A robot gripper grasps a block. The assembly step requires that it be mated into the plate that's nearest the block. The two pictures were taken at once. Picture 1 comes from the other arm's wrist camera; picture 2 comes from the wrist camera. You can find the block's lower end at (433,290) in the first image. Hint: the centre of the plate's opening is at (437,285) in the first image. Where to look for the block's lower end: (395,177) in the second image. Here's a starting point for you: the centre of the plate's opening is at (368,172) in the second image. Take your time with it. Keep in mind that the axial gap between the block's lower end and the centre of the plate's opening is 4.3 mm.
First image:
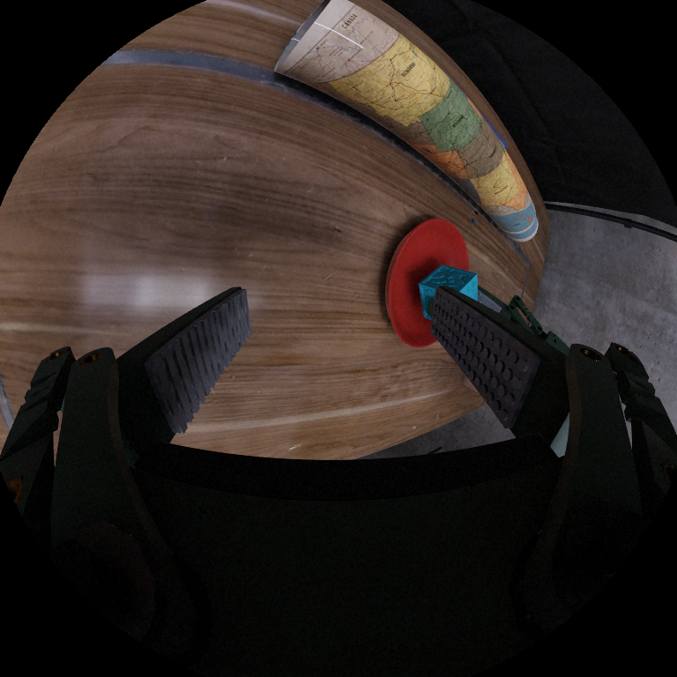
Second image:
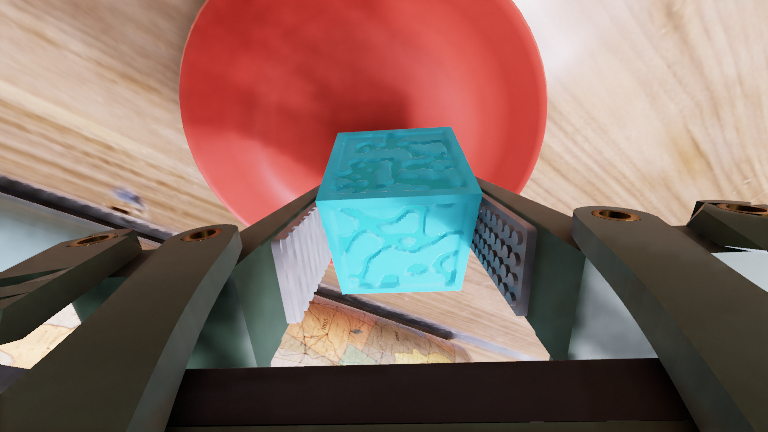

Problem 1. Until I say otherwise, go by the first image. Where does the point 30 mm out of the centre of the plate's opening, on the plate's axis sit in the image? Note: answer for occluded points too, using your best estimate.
(456,291)
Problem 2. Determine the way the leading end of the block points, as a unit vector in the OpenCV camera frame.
[-0.57, -0.37, 0.73]
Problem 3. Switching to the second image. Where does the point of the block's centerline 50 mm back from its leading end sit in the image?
(399,253)
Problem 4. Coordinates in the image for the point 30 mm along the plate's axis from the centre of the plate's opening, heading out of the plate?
(366,211)
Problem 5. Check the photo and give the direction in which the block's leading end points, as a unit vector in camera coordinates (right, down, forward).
[0.01, -0.65, 0.76]
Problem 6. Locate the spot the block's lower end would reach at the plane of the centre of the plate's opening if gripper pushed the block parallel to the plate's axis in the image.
(395,172)
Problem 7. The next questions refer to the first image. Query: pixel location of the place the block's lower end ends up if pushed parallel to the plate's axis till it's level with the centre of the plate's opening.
(430,289)
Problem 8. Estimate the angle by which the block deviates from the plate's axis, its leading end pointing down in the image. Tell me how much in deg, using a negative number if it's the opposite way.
-1
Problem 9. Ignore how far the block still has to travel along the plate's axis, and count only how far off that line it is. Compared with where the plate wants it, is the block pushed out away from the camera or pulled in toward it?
Pulled in
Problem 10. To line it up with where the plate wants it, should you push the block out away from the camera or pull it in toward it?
Push out
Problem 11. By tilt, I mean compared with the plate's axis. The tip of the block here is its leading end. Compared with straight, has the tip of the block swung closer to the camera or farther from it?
closer
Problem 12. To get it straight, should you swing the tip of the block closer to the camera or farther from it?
farther
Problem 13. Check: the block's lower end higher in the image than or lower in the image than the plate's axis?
lower
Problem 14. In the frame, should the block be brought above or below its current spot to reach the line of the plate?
Above
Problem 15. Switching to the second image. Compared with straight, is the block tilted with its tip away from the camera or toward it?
It's tilted with its tip away from the camera.
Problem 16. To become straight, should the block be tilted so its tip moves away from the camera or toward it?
It should be tilted so its tip moves toward the camera.
